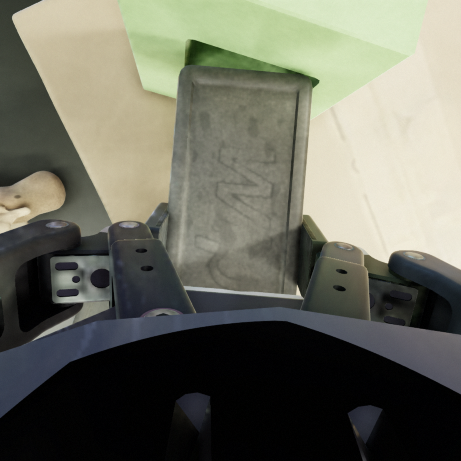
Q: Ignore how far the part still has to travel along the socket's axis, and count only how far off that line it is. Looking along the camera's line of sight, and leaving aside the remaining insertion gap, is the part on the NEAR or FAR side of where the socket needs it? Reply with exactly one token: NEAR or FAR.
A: NEAR

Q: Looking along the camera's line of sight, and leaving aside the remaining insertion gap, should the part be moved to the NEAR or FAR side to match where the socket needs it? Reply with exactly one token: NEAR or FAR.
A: FAR

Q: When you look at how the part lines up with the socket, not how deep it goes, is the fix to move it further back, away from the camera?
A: Yes

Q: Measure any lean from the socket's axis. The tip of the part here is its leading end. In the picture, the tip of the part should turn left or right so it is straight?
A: right

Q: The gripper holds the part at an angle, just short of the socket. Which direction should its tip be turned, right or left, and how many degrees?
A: Right, 9 degrees

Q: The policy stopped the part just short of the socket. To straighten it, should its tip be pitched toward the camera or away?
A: Its tip should be pitched toward the camera.

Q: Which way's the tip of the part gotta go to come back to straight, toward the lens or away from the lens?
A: Toward

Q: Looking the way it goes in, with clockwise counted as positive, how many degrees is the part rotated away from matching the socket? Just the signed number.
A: -7
